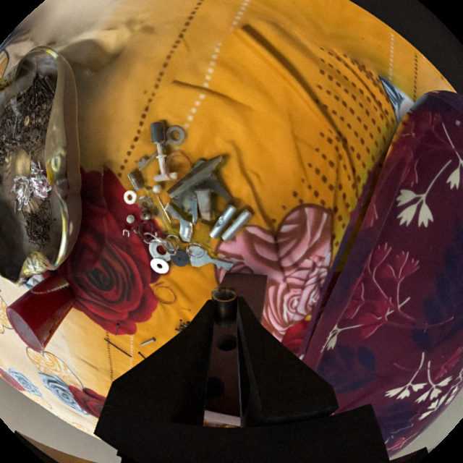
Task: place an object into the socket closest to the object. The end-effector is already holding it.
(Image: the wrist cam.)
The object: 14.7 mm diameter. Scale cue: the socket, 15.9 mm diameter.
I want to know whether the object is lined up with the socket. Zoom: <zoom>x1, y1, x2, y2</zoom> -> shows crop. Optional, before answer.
<zoom>170, 240, 300, 370</zoom>
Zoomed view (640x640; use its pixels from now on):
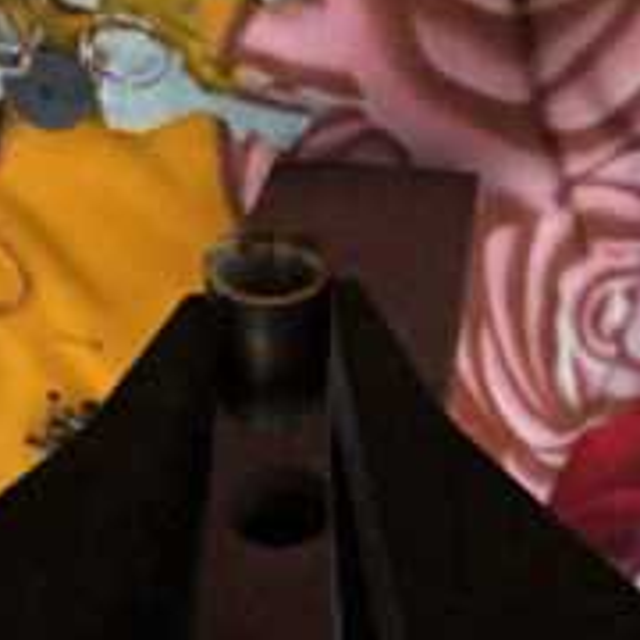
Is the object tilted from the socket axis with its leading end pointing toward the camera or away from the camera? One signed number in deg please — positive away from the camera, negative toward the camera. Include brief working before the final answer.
If it were straight, the object would be seen about 46° from end-on
It's seen about 44° from end-on
Its rear end leans 46 - 44 = 2° toward the camera, so its leading end points away from the camera
Answer: +2
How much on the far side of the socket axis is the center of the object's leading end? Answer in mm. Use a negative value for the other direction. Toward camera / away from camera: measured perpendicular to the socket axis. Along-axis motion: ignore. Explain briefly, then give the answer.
Leading end at [272, 387], socket at [279, 503]
Gap along the axis ≈ 29.0 mm
Pushed straight in, it lands at [281, 529]
Its miss has a component of 25.5 px toward the camera
Scale that way ≈ 5.27 px/mm
Offset = 25.5 / 5.27 = 4.8 mm
Answer: -4.8
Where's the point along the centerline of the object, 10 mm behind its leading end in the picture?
[270, 328]
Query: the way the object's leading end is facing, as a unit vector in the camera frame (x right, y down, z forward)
[0.00, 0.93, 0.37]
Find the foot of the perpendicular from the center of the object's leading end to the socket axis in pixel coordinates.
[270, 361]
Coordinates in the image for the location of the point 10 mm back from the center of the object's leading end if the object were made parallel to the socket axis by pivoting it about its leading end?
[269, 326]
